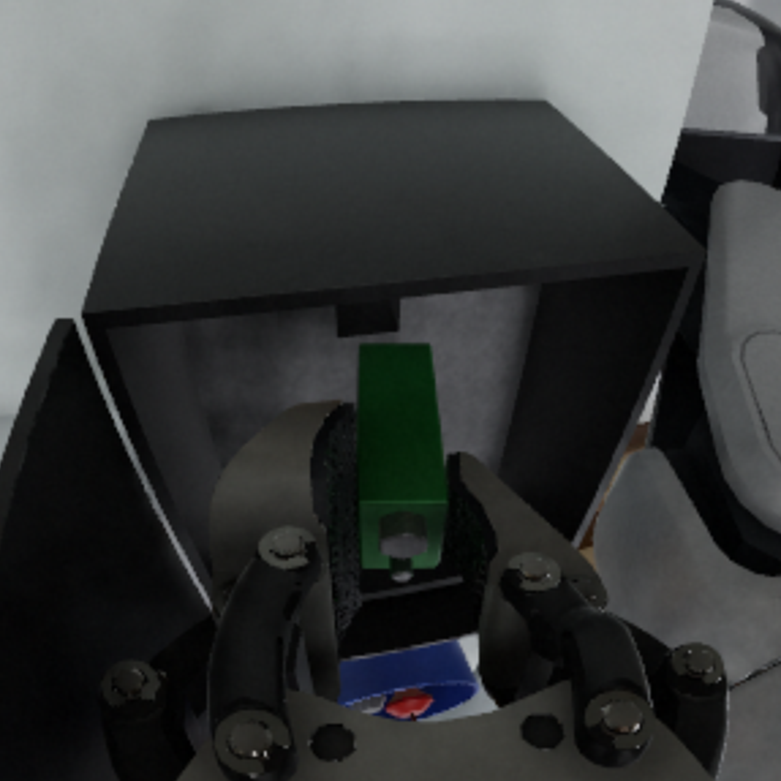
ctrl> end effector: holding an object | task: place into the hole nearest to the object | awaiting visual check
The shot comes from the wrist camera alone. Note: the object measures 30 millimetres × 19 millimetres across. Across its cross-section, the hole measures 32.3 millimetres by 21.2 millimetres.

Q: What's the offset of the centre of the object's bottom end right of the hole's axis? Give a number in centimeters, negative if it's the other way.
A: +0.02
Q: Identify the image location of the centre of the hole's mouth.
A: (368, 296)
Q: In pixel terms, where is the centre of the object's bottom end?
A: (393, 381)
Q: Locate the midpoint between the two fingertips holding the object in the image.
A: (397, 466)
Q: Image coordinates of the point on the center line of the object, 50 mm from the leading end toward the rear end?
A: (401, 540)
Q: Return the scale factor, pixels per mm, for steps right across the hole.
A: 3.2
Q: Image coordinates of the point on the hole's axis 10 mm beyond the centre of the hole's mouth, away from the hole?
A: (374, 317)
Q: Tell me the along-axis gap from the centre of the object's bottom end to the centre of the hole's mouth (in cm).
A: 3.58 cm
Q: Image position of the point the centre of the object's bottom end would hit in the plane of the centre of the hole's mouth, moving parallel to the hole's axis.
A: (370, 301)
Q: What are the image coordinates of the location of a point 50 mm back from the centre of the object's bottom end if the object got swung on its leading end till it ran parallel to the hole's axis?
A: (440, 537)
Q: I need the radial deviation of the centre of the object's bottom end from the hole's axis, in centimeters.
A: 0.19 cm
